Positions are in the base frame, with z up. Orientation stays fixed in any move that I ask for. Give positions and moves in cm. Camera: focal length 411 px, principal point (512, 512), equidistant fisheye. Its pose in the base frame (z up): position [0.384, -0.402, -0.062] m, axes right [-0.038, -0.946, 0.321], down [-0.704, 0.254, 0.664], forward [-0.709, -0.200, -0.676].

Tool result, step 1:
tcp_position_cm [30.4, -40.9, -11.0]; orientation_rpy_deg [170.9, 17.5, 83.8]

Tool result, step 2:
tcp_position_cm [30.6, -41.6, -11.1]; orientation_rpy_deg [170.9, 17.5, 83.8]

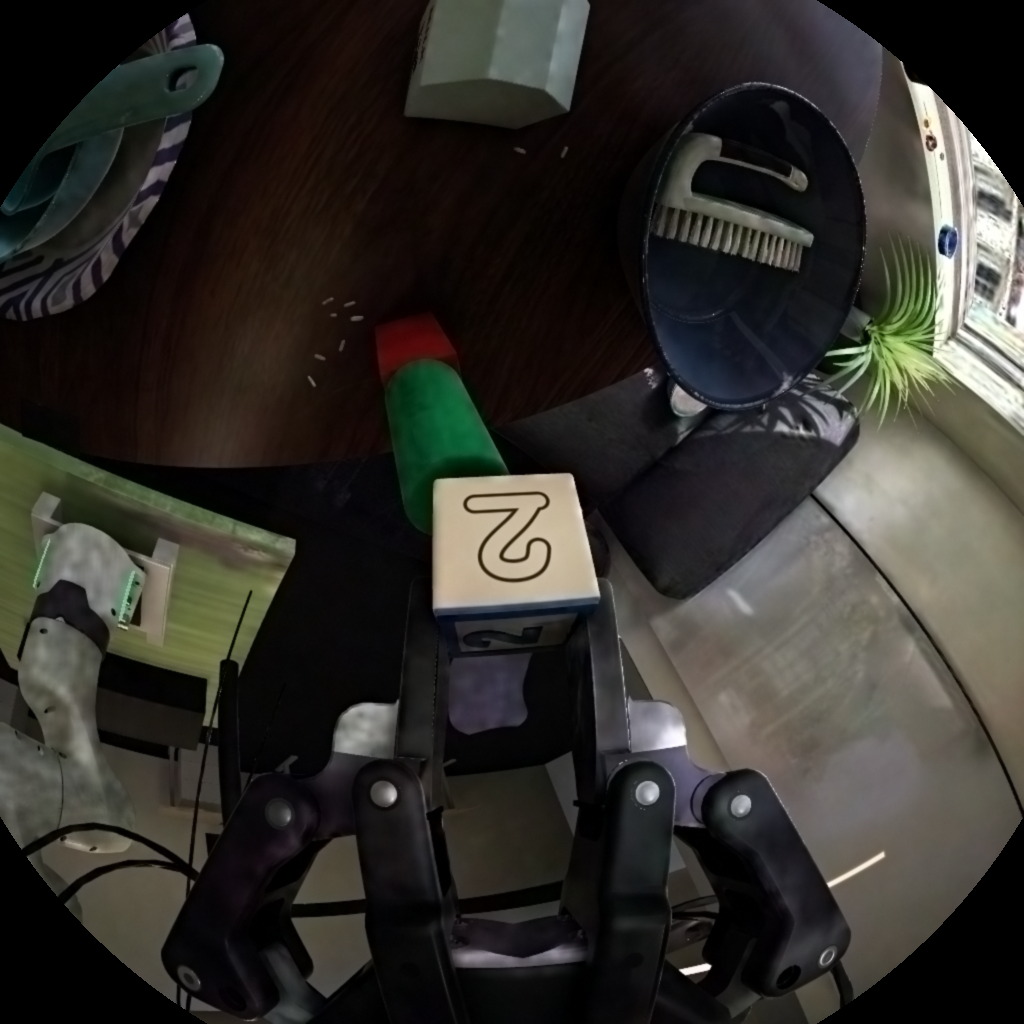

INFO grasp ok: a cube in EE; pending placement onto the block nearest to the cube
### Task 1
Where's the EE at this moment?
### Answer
[30.6, -41.6, -11.1]
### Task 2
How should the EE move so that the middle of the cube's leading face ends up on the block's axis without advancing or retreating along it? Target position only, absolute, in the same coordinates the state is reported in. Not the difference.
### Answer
[30.6, -40.8, -11.1]
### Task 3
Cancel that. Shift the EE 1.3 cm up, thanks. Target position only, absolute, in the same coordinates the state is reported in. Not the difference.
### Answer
[30.6, -41.6, -9.8]
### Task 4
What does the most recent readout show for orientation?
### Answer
[170.9, 17.5, 83.8]
